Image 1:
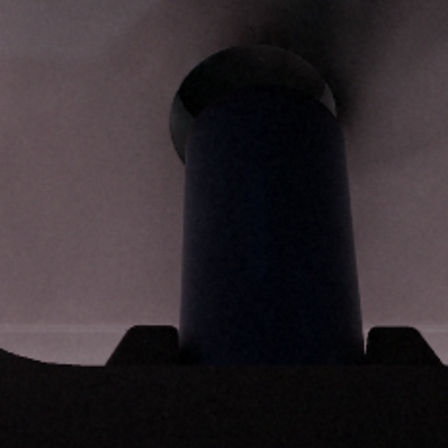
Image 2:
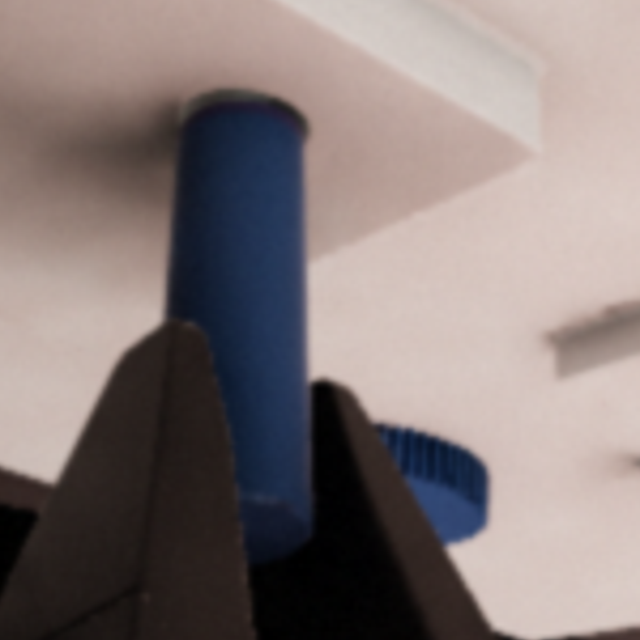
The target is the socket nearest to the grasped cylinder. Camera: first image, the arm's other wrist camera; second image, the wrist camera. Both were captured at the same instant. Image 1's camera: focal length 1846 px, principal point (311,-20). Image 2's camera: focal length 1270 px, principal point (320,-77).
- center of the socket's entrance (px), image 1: (253,122)
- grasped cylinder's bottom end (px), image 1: (265,148)
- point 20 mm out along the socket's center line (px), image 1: (258,212)
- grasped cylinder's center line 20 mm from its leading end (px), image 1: (269,274)
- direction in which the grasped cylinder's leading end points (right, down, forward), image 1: [-0.04, -0.49, 0.87]
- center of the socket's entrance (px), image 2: (243,126)
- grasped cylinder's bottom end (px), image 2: (240,138)
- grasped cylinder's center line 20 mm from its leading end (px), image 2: (237,275)
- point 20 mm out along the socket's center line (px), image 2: (221,270)
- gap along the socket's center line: 3.0 mm
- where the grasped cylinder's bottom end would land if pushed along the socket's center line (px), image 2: (244,118)
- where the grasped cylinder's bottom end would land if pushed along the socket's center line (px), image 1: (264,136)
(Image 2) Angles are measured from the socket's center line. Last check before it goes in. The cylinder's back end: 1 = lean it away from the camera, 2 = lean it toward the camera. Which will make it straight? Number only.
1
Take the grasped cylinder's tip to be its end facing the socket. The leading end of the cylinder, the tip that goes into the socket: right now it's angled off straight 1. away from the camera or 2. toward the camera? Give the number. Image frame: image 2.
1
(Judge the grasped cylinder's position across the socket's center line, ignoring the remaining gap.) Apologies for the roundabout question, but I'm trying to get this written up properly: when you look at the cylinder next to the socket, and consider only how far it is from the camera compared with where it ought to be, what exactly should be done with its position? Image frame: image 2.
Move it farther from the camera
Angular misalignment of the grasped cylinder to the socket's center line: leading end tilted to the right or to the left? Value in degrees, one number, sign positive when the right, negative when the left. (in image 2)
-6
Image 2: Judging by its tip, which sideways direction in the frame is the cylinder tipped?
Left
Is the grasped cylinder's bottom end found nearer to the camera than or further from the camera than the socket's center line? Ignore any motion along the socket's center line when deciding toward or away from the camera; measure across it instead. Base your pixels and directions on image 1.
further
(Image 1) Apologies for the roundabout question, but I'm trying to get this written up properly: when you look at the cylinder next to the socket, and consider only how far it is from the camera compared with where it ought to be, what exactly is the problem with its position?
It's too far from the camera
